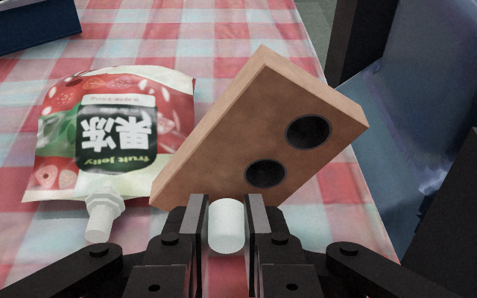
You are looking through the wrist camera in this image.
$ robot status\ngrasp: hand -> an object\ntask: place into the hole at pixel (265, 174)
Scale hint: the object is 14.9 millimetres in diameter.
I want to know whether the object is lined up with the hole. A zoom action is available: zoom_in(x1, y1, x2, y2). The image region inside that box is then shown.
zoom_in(110, 60, 310, 260)
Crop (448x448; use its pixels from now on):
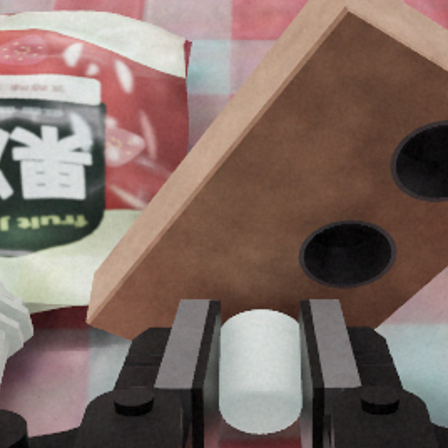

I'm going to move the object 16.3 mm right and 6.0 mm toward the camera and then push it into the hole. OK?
Yes. It's already straight, so go ahead.
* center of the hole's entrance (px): (347, 255)
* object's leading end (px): (261, 335)
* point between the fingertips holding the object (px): (259, 369)
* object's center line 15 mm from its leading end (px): (260, 408)
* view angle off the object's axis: 52 deg
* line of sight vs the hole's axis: 47 deg
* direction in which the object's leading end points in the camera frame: [-0.01, -0.68, 0.73]
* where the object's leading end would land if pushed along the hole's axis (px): (260, 283)
